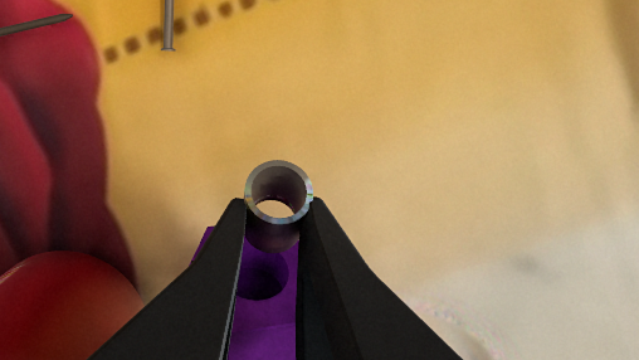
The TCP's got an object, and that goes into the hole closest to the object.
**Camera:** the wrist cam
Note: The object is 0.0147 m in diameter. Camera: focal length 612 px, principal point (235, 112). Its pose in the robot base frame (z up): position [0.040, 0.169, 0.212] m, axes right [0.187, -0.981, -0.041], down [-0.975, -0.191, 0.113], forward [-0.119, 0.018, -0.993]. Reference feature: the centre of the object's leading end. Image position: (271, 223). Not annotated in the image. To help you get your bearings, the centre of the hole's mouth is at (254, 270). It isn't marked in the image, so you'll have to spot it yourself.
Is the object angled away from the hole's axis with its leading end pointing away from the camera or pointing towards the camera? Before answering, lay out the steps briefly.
If it were straight, the object would be seen about 41° from end-on
It's seen about 20° from end-on
Its rear end leans 41 - 20 = 21° towards the camera, so its leading end points away from the camera
=> Away

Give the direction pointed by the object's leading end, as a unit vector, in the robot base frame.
[-0.60, -0.06, -0.80]

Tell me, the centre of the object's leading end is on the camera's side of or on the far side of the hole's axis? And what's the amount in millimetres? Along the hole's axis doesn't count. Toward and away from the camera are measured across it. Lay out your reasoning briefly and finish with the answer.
Leading end at (271, 223), hole at (254, 270)
Gap along the axis ≈ 16.0 mm
Pushed straight in, it lands at (266, 264)
Its miss has a component of 7.7 px away from the camera
Scale that way ≈ 3.21 px/mm
Offset = 7.7 / 3.21 = 2.4 mm
=> 2.4 mm to the far side

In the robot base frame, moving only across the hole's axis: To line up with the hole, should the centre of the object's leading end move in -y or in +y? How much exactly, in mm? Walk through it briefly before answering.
Move right ≈ -2.7 mm, along [0.06, -1.00, 0.05]
Move away from the camera ≈ -2.4 mm, along [0.54, -0.01, -0.84]
y: -2.7 × -1.0 + -2.4 × -0.01 = 2.7 mm
=> 2.7 mm +y

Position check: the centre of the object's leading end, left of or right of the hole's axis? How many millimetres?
2.7 mm right

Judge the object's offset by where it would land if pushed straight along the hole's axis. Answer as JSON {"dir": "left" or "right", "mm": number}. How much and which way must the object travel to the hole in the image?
{"dir": "left", "mm": 2.7}

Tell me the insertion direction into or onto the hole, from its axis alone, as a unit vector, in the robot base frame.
[-0.84, -0.08, -0.54]
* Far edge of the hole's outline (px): (258, 243)
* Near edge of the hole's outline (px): (250, 300)
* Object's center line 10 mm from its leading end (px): (275, 208)
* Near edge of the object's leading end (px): (267, 253)
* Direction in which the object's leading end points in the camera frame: [-0.02, 0.50, 0.87]
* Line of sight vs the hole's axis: 37°
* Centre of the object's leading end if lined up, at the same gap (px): (259, 229)
